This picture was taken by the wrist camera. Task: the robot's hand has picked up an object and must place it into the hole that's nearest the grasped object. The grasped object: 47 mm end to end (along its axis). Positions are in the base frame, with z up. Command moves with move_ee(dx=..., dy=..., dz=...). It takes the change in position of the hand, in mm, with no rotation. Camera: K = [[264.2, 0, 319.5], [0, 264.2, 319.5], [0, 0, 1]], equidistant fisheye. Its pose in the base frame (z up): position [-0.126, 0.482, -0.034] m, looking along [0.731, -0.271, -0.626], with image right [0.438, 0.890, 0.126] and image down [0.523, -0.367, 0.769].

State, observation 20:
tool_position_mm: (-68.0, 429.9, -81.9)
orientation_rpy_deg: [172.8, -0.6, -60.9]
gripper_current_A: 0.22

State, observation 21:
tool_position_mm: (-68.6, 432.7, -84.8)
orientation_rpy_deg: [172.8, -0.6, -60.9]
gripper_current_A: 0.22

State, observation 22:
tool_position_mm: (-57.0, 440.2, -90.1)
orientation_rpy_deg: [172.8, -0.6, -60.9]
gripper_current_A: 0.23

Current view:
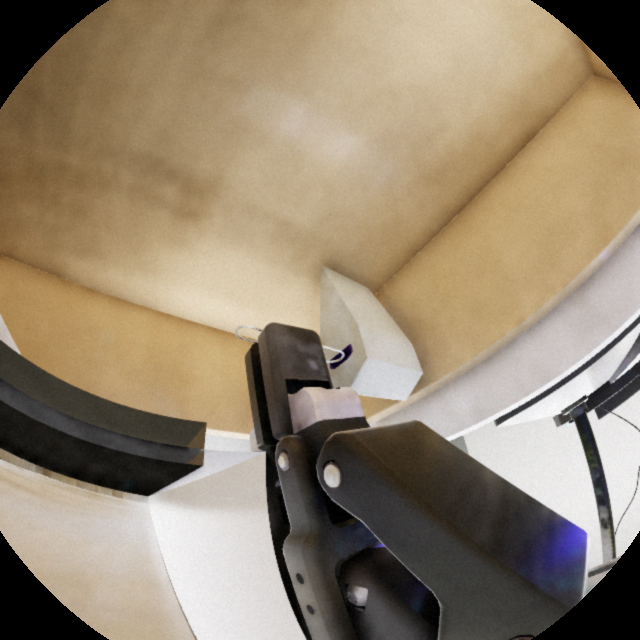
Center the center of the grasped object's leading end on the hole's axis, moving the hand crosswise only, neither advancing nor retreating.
move_ee(dx=1.6, dy=-2.9, dz=-3.0)
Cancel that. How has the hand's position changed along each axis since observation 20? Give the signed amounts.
(11.0, 10.3, -8.2)
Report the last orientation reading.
[172.8, -0.6, -60.9]
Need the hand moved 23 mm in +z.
move_ee(dx=0.0, dy=0.0, dz=23.0)
